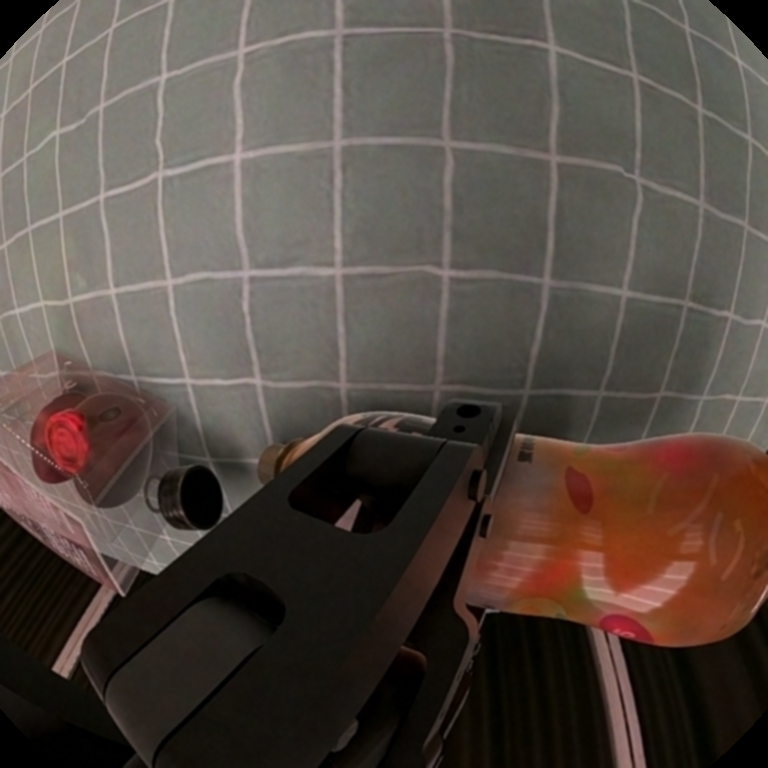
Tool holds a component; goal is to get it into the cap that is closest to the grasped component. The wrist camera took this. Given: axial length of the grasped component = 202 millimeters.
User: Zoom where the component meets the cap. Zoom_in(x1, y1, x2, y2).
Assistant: zoom_in(160, 370, 350, 560)
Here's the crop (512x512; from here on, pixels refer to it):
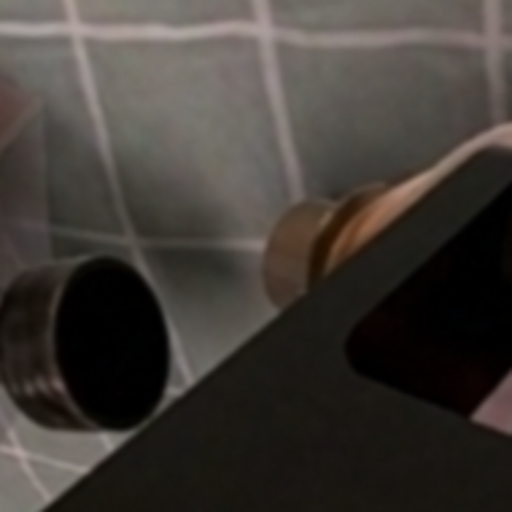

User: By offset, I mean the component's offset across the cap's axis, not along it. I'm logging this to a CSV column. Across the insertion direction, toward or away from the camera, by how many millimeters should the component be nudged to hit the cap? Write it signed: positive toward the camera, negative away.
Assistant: 18

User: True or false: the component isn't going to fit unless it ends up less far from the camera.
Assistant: True

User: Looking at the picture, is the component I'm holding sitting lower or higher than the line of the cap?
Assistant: higher

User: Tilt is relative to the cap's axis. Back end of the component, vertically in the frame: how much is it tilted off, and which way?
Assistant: 19°, down

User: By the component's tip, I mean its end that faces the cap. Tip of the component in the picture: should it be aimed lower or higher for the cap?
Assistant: lower

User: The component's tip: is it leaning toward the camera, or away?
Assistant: away

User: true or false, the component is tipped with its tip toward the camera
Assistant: false
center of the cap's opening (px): (115, 343)
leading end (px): (307, 259)
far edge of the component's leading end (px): (349, 260)
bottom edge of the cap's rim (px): (128, 421)
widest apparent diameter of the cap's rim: 156 px
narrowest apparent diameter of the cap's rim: 103 px
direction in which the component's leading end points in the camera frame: [-0.88, -0.06, 0.48]
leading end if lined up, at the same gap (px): (260, 331)
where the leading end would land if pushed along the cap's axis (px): (170, 278)
